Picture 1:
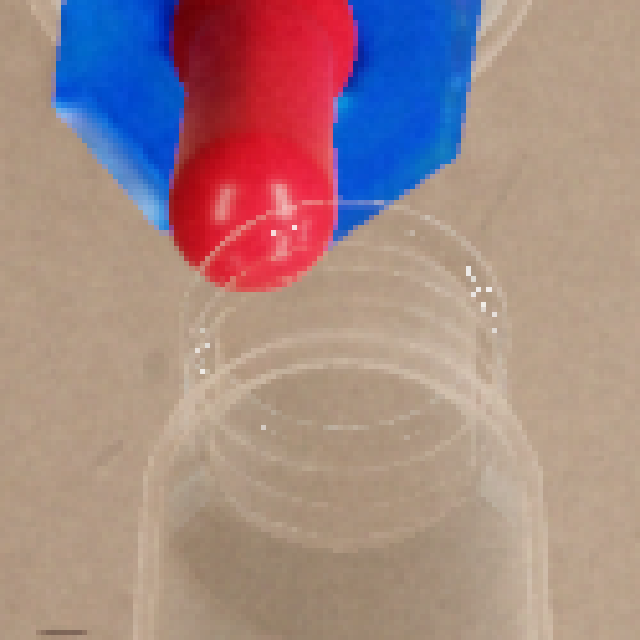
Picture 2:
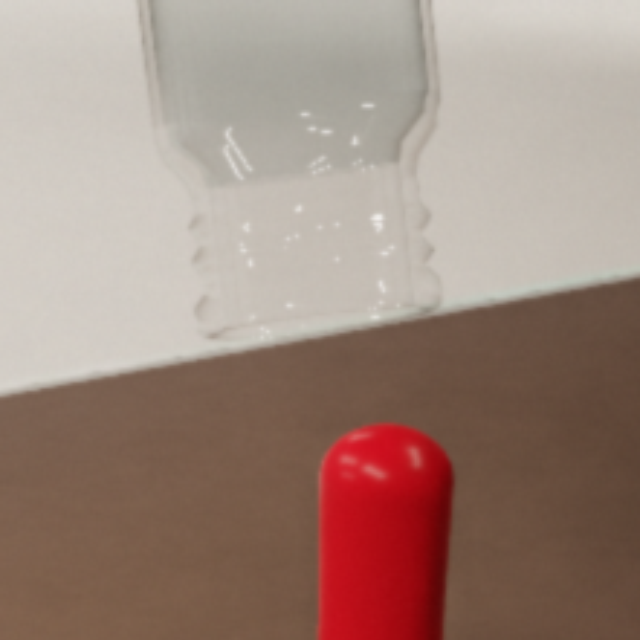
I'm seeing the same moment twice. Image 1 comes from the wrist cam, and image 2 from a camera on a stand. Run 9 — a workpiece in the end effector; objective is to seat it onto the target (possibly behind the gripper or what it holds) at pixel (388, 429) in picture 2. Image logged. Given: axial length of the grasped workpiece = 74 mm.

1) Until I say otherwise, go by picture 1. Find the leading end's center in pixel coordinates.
(344, 323)
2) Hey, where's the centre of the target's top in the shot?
(249, 237)
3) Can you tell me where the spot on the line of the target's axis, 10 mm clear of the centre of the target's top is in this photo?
(245, 293)
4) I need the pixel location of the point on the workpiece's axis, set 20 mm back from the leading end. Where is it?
(343, 513)
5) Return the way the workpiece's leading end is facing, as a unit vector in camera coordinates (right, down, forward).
[0.02, -0.70, 0.71]
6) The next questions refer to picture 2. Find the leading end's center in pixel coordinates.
(319, 324)
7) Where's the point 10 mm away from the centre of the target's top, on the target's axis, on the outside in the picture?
(392, 328)
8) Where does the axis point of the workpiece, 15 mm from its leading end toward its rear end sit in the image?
(301, 165)
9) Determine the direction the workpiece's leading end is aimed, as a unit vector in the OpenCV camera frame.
[0.14, 0.98, 0.13]
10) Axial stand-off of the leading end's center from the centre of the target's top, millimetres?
11 mm
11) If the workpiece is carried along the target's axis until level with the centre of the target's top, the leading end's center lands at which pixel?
(316, 436)
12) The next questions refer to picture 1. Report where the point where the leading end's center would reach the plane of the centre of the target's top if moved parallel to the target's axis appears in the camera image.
(345, 260)
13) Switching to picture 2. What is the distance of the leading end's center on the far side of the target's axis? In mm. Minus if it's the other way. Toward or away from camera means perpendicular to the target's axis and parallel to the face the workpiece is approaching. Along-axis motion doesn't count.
-3
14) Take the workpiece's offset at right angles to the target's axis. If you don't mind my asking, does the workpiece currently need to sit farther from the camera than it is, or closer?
farther
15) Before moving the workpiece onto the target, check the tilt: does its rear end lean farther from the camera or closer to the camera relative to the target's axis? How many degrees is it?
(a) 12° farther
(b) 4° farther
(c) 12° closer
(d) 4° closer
a
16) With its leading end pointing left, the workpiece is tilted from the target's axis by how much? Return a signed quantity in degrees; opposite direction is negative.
-8
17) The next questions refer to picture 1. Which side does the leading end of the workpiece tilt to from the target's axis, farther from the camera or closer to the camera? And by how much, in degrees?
14° closer
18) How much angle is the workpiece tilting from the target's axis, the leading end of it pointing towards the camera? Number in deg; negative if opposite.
14
